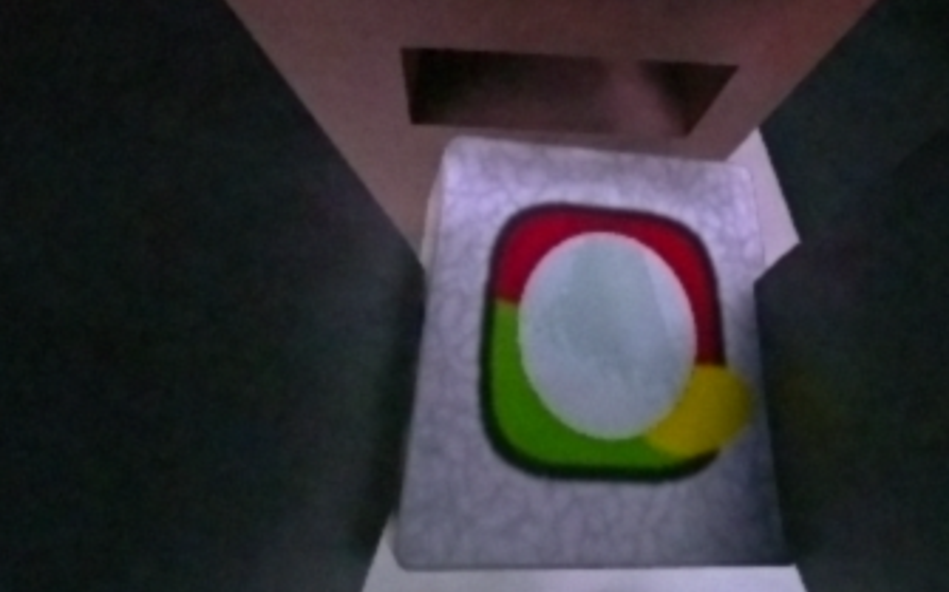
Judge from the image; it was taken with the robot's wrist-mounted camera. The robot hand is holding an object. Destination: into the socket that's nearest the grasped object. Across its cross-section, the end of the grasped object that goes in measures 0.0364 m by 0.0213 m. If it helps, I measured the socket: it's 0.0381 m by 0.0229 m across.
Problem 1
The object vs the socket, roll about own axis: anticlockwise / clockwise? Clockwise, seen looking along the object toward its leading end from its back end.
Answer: Clockwise

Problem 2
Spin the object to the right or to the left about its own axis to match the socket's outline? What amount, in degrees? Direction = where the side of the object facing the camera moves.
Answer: 7° left

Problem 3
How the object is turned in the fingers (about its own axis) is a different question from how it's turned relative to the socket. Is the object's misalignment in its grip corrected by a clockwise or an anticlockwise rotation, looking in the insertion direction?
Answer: Anticlockwise

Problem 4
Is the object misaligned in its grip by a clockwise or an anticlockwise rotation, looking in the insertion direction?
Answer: Clockwise

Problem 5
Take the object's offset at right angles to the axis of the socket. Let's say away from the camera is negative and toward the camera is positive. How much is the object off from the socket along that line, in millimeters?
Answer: -7 mm

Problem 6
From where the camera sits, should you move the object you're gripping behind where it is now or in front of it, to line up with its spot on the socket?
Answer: In front

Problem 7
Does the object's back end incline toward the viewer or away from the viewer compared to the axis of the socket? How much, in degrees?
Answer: 1° toward
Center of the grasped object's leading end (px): x=582, y=177
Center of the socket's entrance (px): x=561, y=97
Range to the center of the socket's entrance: 9.0 cm
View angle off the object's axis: 72°
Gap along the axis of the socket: 8 mm
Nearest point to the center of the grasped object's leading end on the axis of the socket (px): x=561, y=159
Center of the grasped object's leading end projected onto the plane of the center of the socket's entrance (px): x=581, y=118
